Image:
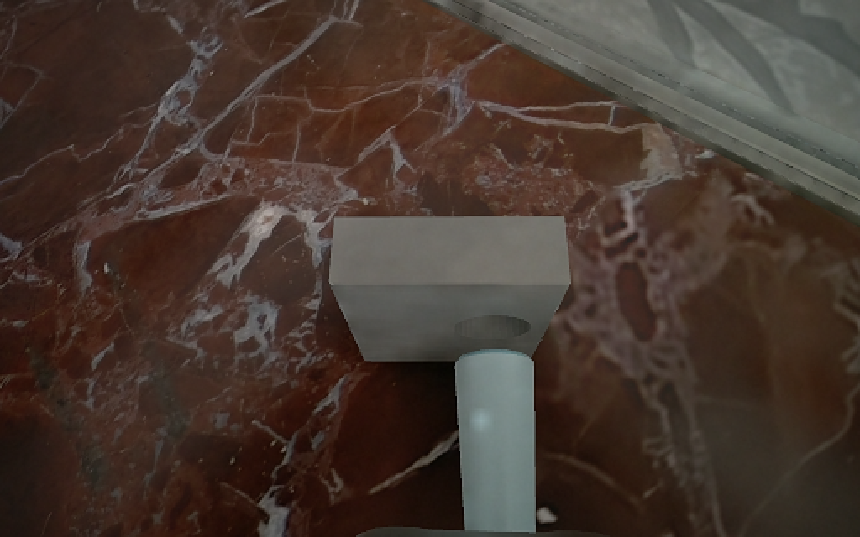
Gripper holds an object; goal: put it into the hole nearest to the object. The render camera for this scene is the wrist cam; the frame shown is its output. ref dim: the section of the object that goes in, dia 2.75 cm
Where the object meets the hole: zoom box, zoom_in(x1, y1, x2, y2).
zoom_in(340, 177, 700, 537)
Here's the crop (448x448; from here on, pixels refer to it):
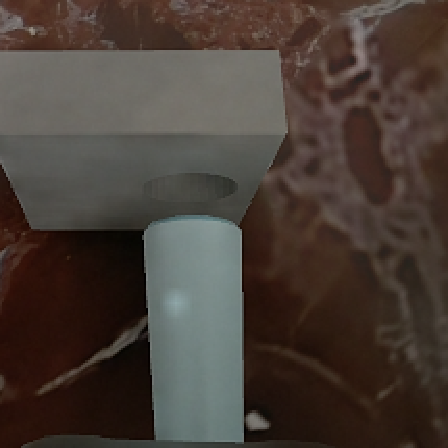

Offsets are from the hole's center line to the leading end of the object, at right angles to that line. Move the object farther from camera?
Yes

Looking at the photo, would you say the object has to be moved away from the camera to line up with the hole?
Yes

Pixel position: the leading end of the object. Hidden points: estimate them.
(191, 224)

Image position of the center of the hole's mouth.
(189, 188)

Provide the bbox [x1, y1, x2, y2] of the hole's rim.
[142, 173, 237, 202]

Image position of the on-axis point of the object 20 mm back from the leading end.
(194, 294)

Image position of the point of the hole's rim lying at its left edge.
(141, 190)

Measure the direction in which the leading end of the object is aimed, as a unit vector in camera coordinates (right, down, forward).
[0.01, -0.90, 0.44]

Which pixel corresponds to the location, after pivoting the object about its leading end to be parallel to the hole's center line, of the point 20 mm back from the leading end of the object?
(194, 295)

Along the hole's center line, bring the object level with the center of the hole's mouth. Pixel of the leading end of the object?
(190, 182)
